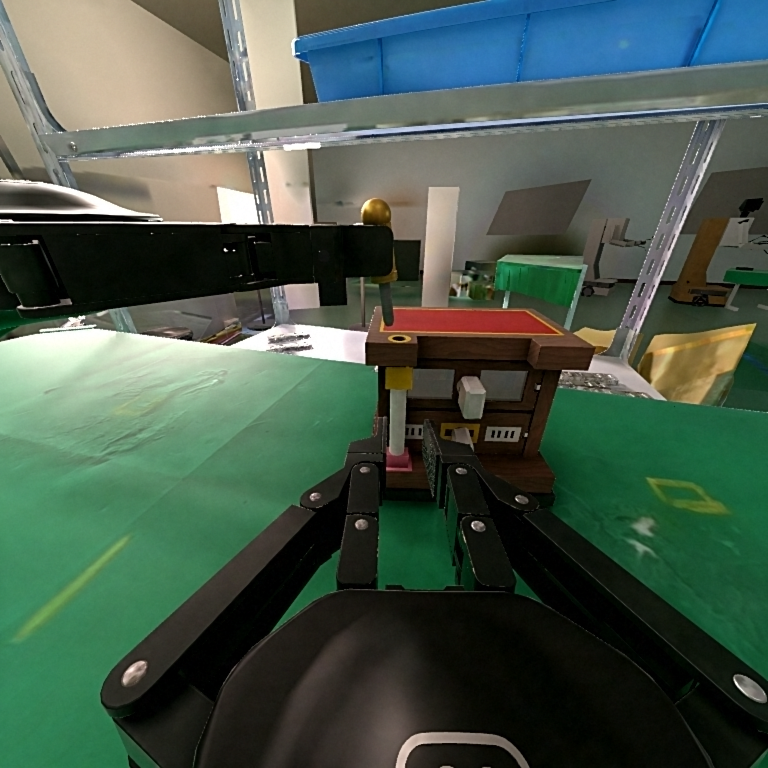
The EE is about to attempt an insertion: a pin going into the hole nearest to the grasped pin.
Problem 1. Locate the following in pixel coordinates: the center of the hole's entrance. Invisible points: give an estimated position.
(399, 338)
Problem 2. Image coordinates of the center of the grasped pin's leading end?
(389, 325)
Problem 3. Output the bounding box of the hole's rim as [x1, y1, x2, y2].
[393, 336, 405, 340]
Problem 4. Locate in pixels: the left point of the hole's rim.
(393, 338)
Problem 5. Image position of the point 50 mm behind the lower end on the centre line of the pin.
(377, 223)
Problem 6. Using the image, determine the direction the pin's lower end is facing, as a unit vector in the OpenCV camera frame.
[0.12, 0.86, 0.50]
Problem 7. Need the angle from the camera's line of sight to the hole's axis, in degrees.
72 degrees
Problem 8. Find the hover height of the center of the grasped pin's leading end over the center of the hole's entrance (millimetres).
8.6 mm
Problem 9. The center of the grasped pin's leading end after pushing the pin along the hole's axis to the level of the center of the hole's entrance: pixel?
(389, 340)
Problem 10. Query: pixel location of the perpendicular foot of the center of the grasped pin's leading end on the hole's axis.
(399, 323)
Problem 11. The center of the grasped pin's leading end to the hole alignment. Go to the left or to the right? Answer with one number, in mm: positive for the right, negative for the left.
5.8
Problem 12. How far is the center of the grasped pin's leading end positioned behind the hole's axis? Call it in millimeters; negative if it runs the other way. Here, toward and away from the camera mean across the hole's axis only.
-3.7
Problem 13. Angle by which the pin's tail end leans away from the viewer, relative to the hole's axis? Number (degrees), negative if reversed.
-3
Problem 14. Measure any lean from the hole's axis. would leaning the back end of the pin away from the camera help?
yes
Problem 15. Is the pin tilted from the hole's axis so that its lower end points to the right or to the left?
Right
